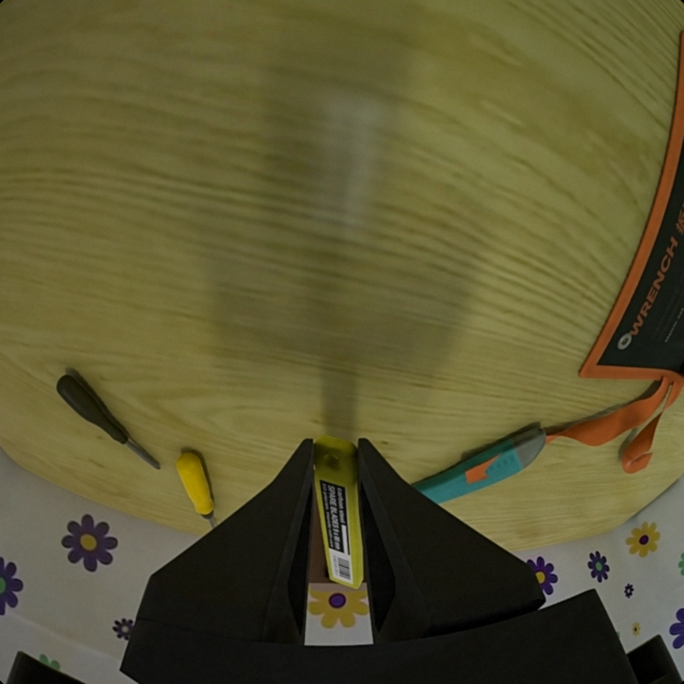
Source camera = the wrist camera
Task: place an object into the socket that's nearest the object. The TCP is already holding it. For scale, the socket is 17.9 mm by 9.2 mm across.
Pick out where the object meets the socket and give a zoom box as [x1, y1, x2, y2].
[300, 480, 420, 600]
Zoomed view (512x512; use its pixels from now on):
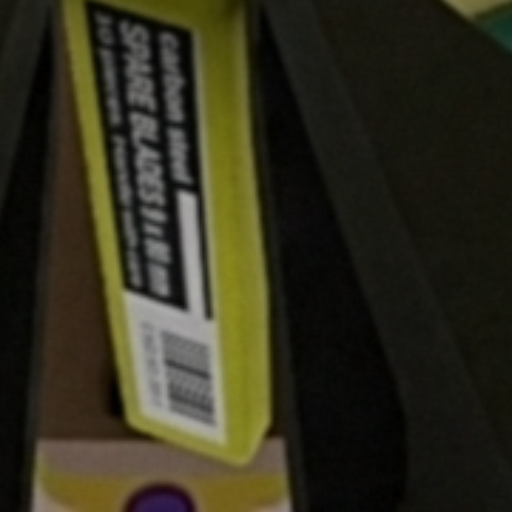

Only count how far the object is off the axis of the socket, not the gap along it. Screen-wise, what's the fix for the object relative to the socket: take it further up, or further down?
Take it further up on the screen.

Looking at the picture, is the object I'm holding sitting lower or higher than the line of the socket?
lower

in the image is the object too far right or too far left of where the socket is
too far right

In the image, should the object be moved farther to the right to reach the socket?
No

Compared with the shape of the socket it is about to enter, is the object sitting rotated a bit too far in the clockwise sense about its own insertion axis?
Yes

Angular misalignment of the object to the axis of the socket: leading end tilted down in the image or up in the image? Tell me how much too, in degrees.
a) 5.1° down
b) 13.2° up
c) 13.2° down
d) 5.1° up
c

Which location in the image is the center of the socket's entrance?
(168, 385)

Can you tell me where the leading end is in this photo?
(198, 425)

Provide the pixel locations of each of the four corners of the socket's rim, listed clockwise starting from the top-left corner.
(101, 353), (236, 352), (238, 415), (99, 416)

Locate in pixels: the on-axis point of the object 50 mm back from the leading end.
(180, 219)

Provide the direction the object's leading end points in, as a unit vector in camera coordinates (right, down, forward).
[0.05, 0.92, 0.39]

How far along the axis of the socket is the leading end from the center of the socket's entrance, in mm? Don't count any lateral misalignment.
Hard to tell when looking along the axis: about 0 to 10 mm. A side view would help.

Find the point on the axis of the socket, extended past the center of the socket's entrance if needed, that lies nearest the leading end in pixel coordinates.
(167, 378)

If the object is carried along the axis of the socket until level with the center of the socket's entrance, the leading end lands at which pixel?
(199, 431)

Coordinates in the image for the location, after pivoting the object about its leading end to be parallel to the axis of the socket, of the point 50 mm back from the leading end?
(188, 318)
